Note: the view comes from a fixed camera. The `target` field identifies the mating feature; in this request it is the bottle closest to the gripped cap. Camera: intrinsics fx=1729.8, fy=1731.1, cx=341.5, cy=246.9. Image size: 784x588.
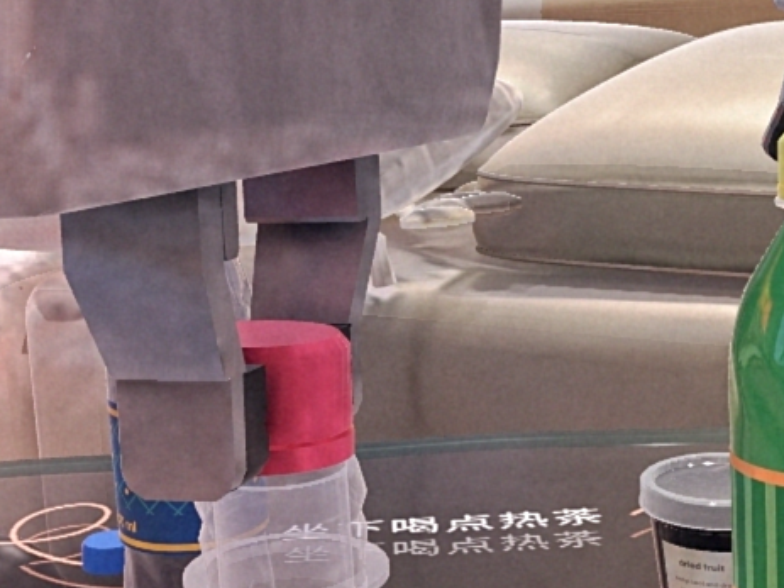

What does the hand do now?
Tilt the gripped cap's upper end 3° to the left and 4° nearer to the camera, pivoting on its bottom. Shift the gripped cap 3.2 mm to the right and 3.1 mm nearer to the camera. Then guide it straight on.
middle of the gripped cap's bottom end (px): (257, 452)
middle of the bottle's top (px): (278, 465)
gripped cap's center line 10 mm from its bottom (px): (255, 391)
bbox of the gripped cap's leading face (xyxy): [160, 432, 354, 476]
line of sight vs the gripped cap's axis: 77°
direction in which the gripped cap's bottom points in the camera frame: [0.02, 0.99, 0.11]
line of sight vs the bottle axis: 73°
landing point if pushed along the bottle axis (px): (258, 461)
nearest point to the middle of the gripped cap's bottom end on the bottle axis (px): (278, 456)
